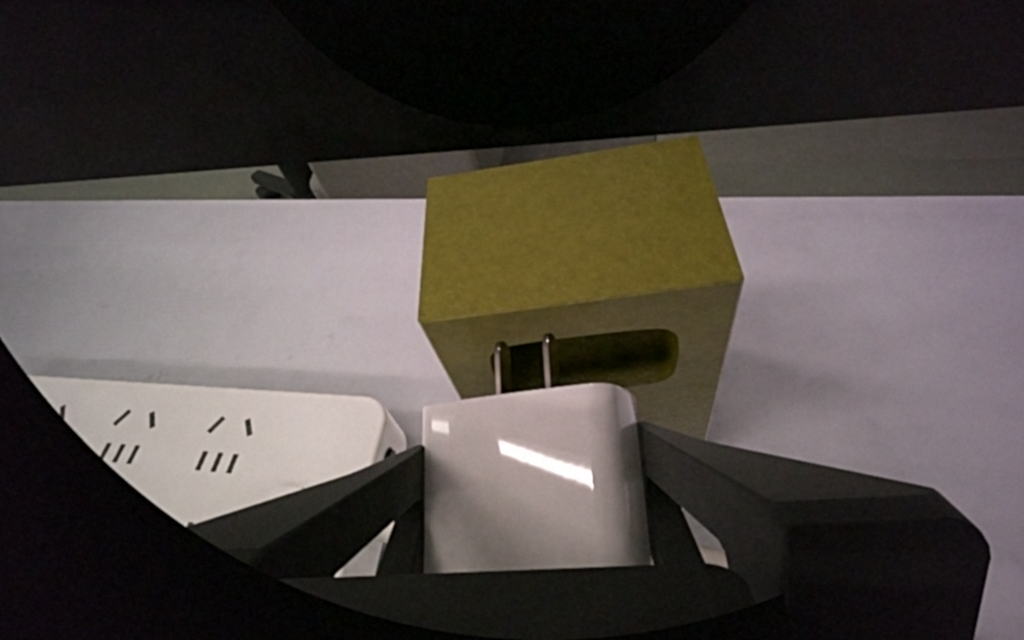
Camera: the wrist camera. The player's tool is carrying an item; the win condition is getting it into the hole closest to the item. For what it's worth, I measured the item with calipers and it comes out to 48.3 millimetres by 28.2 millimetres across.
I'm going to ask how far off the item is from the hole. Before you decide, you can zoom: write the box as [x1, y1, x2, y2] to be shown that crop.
[220, 90, 770, 640]
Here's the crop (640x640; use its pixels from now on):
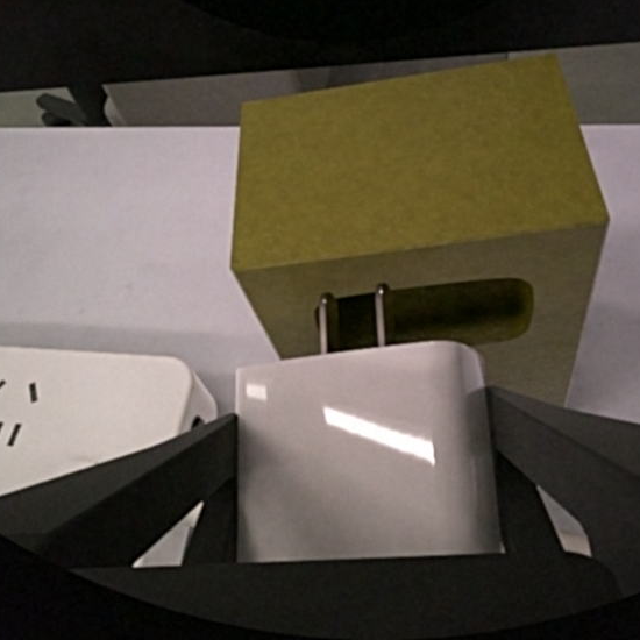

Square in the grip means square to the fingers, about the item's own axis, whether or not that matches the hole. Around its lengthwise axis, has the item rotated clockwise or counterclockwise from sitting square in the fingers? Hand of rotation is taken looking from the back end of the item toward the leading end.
counterclockwise

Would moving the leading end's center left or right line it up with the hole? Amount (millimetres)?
right, 15 mm

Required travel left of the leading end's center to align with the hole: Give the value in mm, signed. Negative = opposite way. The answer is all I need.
-15

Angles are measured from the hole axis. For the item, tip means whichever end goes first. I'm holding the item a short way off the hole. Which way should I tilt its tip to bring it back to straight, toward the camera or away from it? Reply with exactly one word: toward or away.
away

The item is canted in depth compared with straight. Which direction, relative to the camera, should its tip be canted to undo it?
Away from the camera

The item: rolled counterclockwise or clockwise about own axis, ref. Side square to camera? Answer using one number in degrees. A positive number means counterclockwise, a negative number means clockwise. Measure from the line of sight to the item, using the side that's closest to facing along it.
23.2

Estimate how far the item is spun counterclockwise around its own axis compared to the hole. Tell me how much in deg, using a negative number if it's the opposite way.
15.8

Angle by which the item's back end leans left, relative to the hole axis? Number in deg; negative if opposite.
1.0

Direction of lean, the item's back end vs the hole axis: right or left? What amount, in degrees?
left, 1.0°

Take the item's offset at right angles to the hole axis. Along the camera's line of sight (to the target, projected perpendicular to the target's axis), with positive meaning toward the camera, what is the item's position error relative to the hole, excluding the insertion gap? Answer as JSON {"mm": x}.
{"mm": 25}

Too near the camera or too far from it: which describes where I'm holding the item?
Too near the camera.
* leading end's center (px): x=355, y=288
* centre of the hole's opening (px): x=424, y=321
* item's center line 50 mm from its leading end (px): x=368, y=544
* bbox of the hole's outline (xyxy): [314, 278, 533, 357]
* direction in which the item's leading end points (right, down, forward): [-0.04, -0.95, 0.31]
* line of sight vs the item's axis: 73.6°
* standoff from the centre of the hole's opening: 5 mm
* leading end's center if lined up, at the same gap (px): x=426, y=338
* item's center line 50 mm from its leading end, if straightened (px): x=368, y=537
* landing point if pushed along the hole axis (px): x=354, y=269
